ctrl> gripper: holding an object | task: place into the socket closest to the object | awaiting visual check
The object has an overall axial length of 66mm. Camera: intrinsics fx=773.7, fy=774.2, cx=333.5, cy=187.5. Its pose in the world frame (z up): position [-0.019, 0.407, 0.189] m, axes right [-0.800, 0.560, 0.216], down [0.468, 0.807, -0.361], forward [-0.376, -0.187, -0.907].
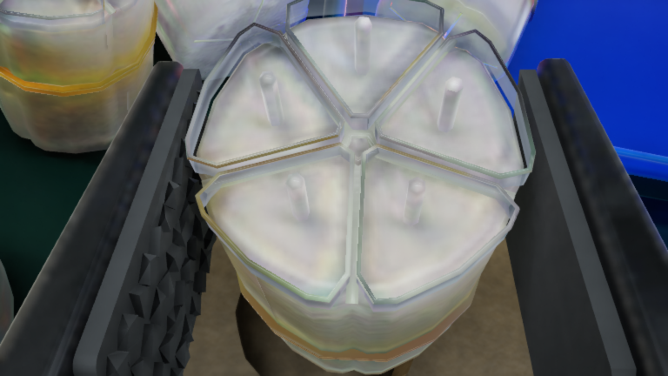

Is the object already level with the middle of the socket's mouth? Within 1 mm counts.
No
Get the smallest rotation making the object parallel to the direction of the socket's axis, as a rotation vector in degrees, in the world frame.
[-8, -11, 0]
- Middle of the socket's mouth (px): (331, 314)
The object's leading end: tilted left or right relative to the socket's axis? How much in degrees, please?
Right, 14°
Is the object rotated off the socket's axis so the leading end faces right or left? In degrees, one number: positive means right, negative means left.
14
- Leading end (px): (358, 271)
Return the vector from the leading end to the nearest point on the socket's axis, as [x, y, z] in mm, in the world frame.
[2.3, 2.5, 0.0]
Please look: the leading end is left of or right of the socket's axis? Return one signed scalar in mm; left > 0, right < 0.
0
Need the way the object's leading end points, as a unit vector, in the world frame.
[-0.20, 0.14, -0.97]
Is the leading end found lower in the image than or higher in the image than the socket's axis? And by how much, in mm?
Higher, 3 mm
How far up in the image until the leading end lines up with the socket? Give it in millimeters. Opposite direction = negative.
-3
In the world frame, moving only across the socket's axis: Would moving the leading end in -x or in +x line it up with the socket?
+x
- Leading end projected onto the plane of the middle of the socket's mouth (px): (333, 298)
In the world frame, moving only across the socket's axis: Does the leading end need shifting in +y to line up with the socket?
Yes
